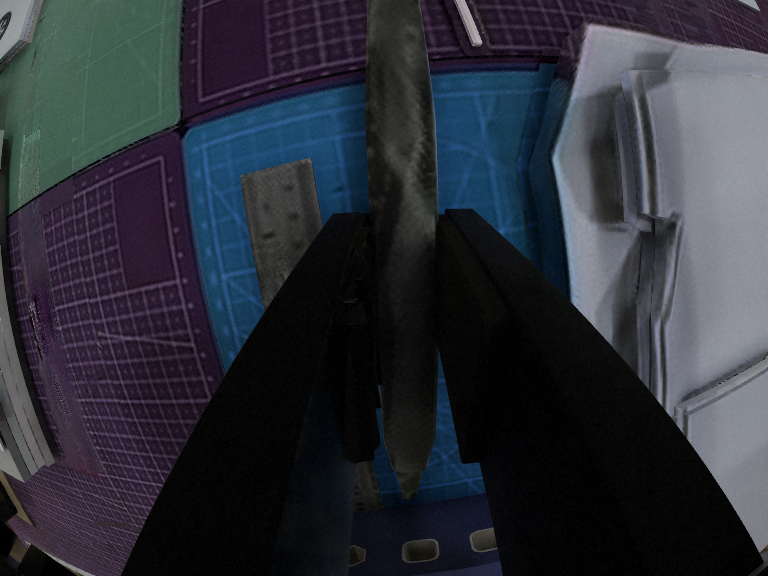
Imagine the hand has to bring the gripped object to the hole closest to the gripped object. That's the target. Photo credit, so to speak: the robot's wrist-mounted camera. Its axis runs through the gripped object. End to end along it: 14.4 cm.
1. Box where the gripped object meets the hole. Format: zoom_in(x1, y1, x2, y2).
zoom_in(280, 336, 520, 576)
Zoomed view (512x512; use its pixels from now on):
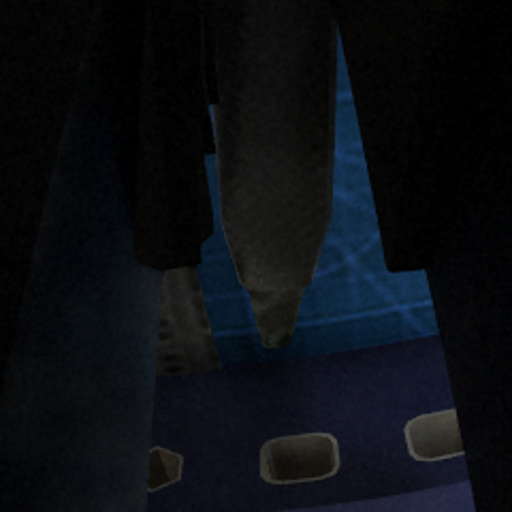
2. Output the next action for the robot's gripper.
Swing the gripped object's back end 6 degrees left and 9 degrees farther from the camera, pivoting on its leading end. Shift the gripped object 0.0019 m farther from the camera. Then slide it straight in.
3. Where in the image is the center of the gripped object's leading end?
(276, 346)
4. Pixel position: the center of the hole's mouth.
(299, 457)
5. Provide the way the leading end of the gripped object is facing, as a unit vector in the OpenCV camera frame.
[0.05, 0.96, 0.29]
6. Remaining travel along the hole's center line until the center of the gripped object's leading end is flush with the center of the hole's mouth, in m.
0.0317 m
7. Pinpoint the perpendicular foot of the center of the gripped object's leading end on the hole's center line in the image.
(275, 338)
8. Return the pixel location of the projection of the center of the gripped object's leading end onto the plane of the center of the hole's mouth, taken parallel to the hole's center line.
(299, 466)
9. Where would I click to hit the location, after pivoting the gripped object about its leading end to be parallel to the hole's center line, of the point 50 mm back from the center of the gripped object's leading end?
(219, 47)
